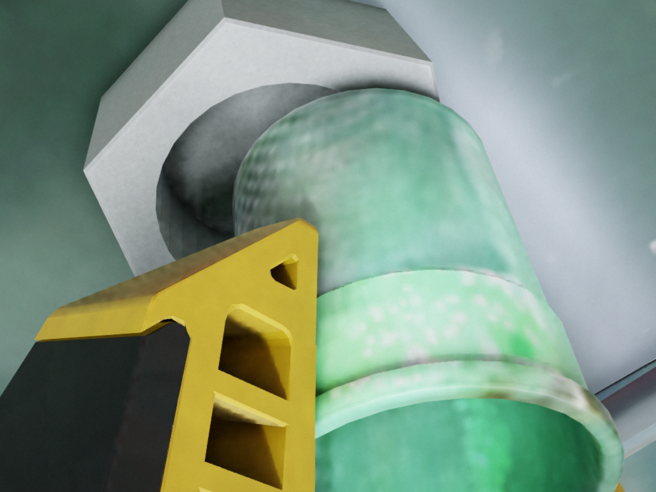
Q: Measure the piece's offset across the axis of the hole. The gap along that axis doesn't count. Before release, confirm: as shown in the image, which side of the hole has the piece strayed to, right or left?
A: Right
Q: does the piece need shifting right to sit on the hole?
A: no
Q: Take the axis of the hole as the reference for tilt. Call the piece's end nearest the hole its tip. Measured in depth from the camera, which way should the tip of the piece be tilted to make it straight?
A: Away from the camera
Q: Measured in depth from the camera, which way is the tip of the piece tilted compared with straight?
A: Toward the camera
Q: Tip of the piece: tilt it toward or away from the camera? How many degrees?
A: Away, 8°
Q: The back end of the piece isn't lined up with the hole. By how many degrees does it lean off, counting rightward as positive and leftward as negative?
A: -6°
